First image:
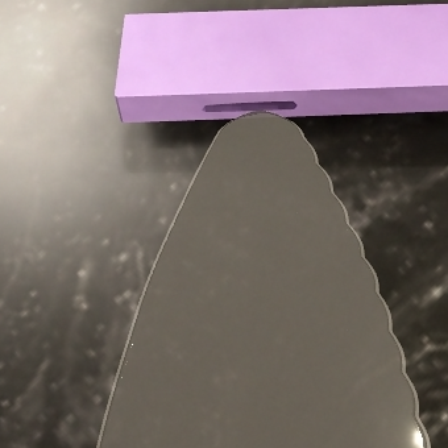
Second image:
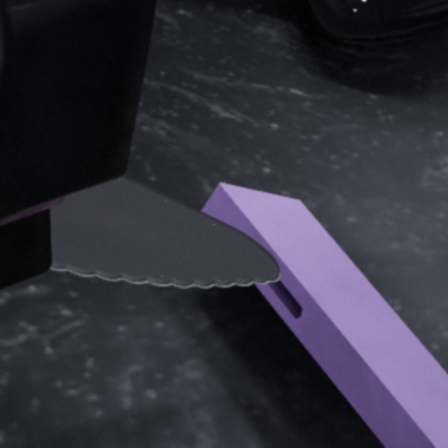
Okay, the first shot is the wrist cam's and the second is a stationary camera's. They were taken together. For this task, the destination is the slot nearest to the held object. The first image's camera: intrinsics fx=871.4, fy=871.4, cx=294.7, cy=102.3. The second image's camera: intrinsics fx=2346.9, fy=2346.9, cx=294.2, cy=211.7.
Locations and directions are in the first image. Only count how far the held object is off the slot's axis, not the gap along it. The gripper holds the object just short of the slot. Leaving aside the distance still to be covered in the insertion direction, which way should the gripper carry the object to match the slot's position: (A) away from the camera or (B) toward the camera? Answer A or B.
A
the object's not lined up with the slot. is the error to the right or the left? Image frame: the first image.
to the right
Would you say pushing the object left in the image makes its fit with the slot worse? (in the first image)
No
